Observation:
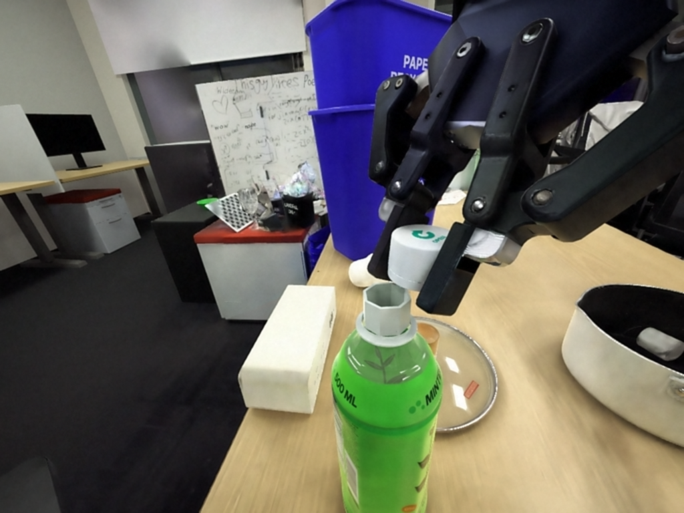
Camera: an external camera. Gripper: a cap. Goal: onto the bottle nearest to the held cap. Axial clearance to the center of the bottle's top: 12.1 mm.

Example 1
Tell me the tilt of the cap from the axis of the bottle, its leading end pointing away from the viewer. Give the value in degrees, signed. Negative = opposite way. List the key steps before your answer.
If it were straight, the cap would be seen about 60° from end-on
It's seen about 61° from end-on
Its top leans 61 - 60 = 1° away from the viewer, so its leading end points toward the viewer
=> -1
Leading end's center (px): (419, 275)
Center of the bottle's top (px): (386, 294)
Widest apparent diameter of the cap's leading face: 66 px
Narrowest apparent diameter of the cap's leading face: 31 px
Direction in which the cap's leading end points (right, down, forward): [0.00, 0.90, 0.45]
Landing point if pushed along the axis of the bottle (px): (417, 296)
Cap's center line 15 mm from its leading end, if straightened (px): (421, 246)
